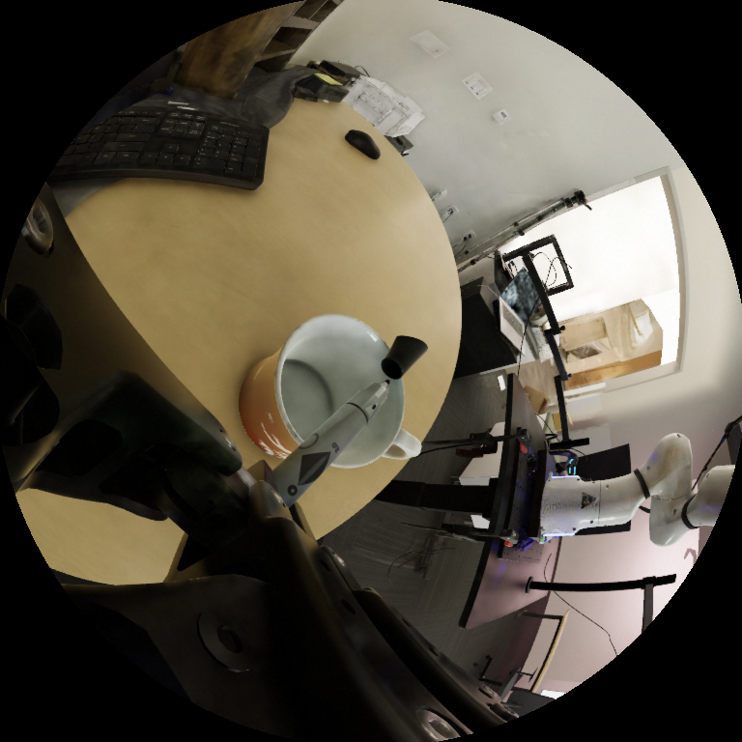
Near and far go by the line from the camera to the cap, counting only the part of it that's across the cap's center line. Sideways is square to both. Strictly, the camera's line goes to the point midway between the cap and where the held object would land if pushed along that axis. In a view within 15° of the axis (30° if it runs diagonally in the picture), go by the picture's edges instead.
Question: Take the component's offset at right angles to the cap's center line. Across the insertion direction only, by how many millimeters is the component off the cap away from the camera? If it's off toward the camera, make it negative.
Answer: -4 mm
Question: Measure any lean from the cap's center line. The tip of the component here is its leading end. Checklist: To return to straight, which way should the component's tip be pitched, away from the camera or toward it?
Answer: The tip should be pitched 6° toward the camera.
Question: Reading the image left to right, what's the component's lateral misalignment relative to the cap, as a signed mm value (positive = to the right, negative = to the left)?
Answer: +4 mm
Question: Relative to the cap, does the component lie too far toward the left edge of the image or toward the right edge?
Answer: It lies too far toward the right edge.
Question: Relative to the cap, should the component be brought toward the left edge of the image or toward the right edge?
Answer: It should be brought toward the left edge.
